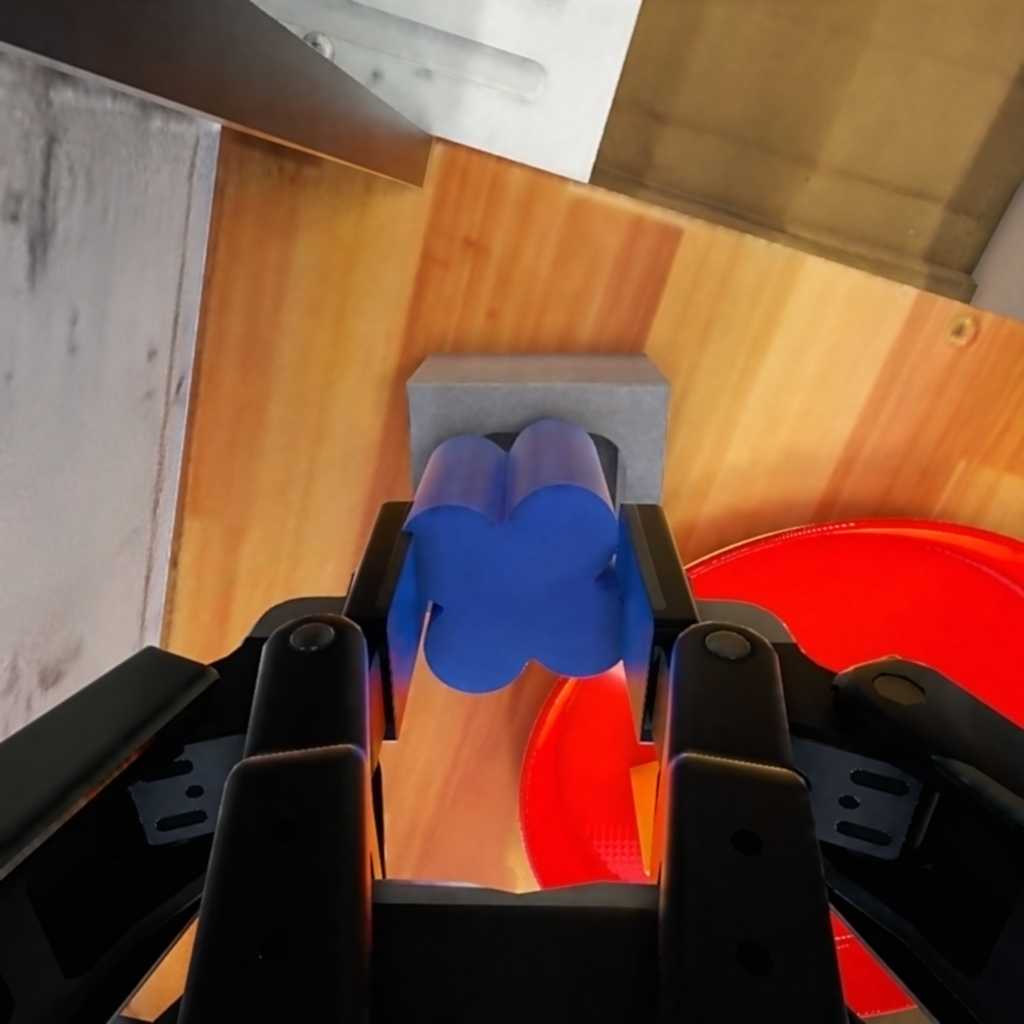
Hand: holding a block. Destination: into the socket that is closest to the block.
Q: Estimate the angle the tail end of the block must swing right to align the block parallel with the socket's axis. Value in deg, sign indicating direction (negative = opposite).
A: -1
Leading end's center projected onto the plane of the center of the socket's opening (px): (520, 499)
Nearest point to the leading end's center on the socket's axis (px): (541, 520)
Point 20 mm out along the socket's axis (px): (541, 550)

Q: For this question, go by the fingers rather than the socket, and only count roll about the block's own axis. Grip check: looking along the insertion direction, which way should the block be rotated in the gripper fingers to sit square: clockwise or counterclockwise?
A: Clockwise

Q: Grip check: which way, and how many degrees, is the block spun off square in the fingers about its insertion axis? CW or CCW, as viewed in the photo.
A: CCW 11°

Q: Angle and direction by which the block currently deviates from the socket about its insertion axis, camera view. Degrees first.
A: 11° counterclockwise

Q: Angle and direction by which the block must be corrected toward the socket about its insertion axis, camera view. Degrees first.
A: 11° clockwise
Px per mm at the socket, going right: 4.5
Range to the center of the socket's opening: 15.8 cm
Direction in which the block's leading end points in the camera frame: [0.02, -0.38, 0.92]
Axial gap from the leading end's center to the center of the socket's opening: 5 mm

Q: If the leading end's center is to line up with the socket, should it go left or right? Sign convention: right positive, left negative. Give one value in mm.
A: 5

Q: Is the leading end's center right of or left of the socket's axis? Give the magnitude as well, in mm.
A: Left, 5 mm
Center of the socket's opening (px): (541, 512)
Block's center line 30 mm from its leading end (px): (518, 571)
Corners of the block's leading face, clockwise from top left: (417, 443), (589, 410), (615, 566), (456, 593)

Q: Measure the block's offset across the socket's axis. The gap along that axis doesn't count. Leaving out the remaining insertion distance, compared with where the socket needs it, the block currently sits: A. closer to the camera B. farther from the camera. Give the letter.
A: A

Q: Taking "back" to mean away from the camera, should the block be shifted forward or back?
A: back
